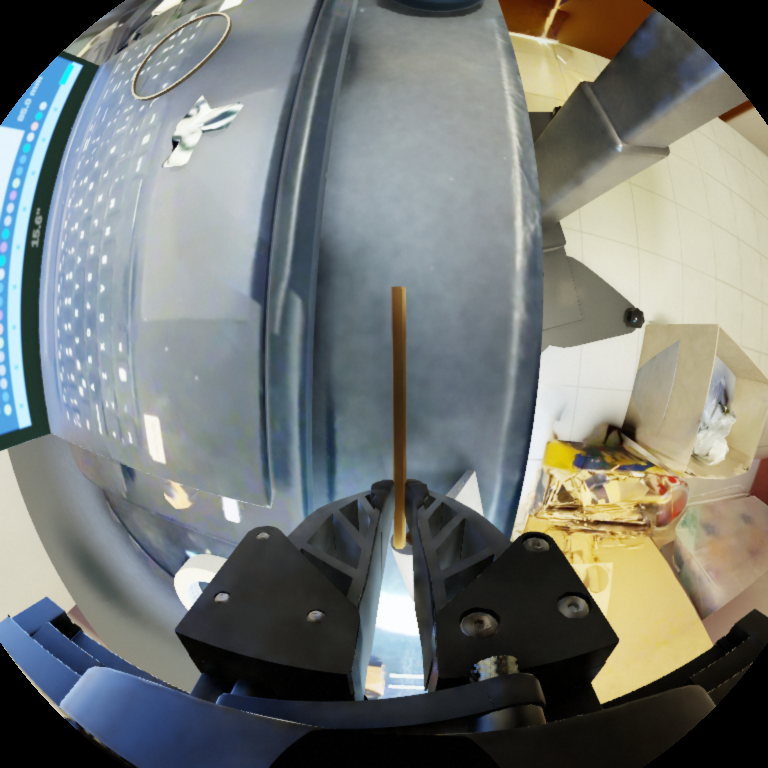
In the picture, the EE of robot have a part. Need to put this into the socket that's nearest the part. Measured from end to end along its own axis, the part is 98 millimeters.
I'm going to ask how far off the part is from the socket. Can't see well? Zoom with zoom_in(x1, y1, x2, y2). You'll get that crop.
zoom_in(340, 480, 480, 620)
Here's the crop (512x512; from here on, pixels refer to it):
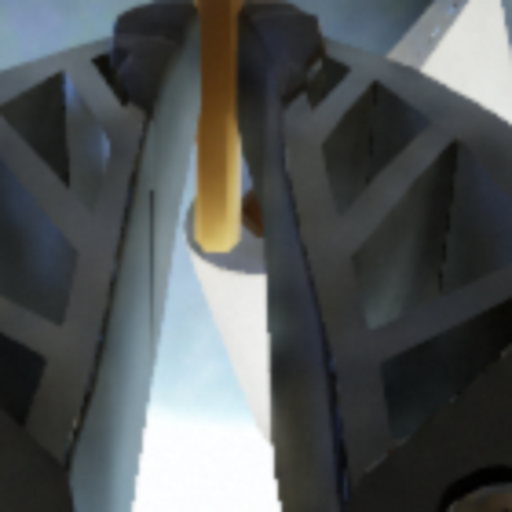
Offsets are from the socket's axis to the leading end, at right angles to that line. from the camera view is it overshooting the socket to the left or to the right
to the left
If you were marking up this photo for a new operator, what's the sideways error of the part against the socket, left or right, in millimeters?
Left, 9 mm
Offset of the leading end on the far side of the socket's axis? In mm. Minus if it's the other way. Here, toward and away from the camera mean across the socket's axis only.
-6
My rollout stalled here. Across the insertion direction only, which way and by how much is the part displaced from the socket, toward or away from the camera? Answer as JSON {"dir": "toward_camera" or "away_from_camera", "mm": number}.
{"dir": "toward_camera", "mm": 6}
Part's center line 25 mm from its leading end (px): (218, 54)
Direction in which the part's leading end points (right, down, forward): [0.02, 0.98, 0.20]
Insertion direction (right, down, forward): [0.28, 0.95, 0.17]
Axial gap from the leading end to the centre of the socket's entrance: 3 mm
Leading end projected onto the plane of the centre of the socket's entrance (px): (224, 257)
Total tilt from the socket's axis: 15.1°
